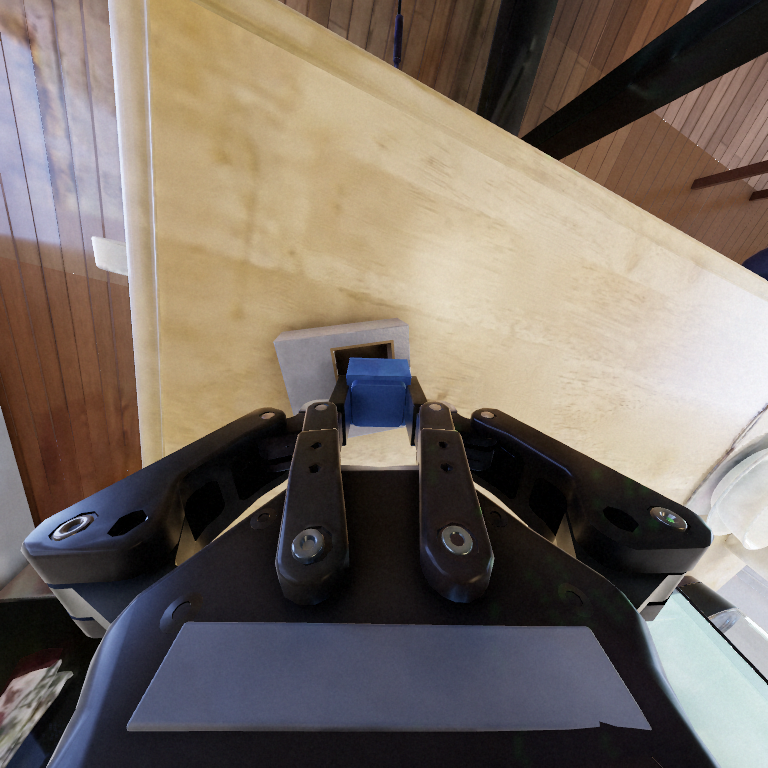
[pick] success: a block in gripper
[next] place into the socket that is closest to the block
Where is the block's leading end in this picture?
[377, 382]

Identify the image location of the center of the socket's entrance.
[366, 373]

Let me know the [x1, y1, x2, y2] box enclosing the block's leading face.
[349, 357, 407, 405]

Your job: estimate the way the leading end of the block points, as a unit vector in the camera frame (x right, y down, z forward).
[-0.02, -0.53, 0.85]

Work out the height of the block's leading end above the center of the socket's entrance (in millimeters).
7 mm

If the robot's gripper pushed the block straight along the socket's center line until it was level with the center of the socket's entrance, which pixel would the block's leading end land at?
[376, 378]

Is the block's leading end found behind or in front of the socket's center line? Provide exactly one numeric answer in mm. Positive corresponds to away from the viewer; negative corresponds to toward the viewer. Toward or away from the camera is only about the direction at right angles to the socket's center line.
5

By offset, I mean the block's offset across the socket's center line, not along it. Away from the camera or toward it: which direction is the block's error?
Away from the camera.

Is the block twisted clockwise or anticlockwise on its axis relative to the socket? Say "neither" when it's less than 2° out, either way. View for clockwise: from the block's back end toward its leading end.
clockwise

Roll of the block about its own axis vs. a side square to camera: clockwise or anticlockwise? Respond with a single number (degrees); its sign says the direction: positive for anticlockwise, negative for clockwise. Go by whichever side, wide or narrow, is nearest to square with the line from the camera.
-2.3

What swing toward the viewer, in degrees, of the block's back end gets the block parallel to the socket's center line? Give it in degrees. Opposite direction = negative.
4.9

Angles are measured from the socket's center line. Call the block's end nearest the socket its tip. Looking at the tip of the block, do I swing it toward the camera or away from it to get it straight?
Away
